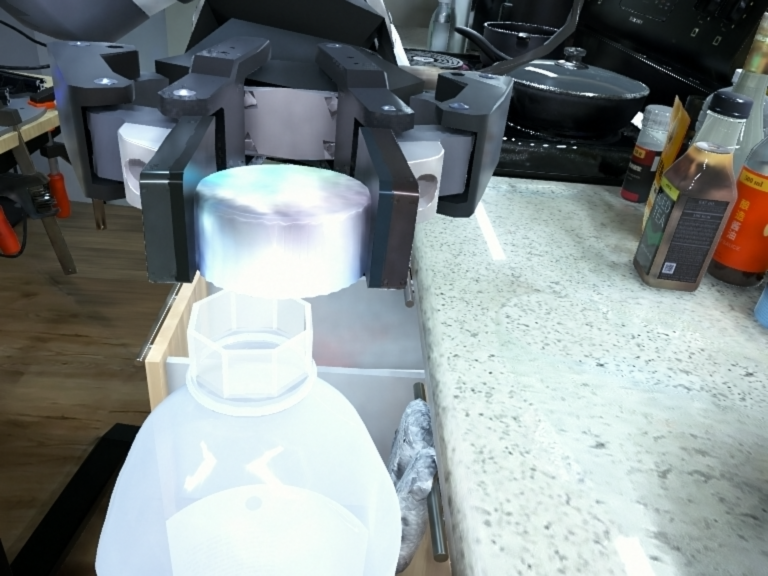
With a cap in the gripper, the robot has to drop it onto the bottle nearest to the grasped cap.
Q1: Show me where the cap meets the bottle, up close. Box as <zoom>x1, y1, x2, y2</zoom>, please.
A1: <zoom>170, 110, 510, 450</zoom>
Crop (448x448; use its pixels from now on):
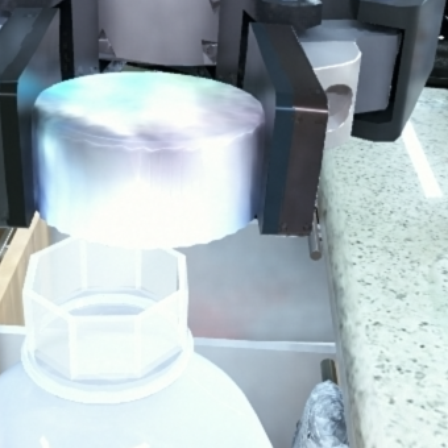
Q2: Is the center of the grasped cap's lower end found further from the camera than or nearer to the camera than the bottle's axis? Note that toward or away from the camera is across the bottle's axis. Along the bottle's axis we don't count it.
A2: Nearer
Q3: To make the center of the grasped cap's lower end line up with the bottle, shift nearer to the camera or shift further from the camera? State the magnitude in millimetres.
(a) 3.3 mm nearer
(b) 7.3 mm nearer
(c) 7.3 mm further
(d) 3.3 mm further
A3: c
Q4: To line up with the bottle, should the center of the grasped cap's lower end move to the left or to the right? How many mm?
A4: 6.6 mm left
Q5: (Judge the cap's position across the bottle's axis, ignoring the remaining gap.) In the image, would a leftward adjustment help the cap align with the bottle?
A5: Yes
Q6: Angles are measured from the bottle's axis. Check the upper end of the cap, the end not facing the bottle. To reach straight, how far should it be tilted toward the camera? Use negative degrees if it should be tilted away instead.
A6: 4°
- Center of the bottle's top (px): [107, 273]
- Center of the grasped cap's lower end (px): [149, 198]
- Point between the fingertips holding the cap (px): [148, 171]
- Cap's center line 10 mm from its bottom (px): [150, 135]
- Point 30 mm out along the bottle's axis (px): [104, 107]
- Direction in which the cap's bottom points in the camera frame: [-0.08, 0.89, 0.45]
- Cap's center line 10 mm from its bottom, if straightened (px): [150, 137]
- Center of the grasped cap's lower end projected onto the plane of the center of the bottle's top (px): [148, 297]
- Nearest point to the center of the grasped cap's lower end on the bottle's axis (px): [106, 175]
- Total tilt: 4°
